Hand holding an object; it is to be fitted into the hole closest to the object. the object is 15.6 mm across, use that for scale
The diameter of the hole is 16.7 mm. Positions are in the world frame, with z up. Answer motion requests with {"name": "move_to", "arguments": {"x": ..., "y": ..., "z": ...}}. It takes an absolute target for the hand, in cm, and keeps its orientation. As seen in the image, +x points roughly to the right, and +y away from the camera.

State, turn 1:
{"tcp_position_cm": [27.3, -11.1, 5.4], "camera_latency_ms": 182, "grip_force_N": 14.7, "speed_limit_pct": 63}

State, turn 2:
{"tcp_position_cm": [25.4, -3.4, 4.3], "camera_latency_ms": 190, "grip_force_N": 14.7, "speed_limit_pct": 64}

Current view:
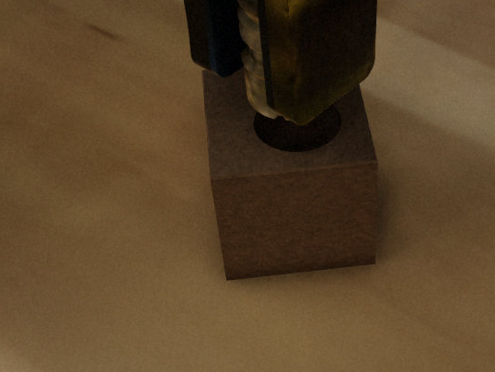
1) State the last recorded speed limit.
64%

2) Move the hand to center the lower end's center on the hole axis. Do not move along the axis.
{"name": "move_to", "arguments": {"x": 25.5, "y": -3.2, "z": 4.3}}

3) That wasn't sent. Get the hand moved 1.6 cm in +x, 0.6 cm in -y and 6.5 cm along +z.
{"name": "move_to", "arguments": {"x": 27.0, "y": -4.0, "z": 10.8}}
